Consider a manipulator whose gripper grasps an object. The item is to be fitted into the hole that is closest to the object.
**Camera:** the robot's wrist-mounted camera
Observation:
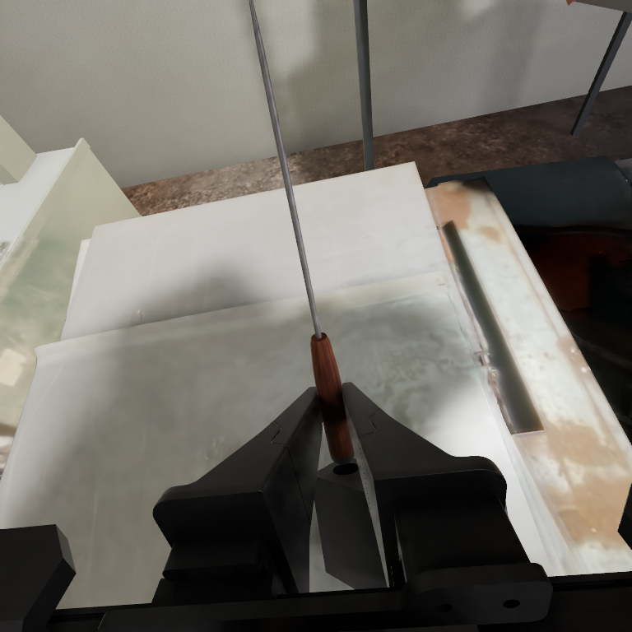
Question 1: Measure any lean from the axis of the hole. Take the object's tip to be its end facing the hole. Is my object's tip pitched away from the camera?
Yes.
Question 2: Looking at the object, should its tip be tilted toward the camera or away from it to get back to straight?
toward
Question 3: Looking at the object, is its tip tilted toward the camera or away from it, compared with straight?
away
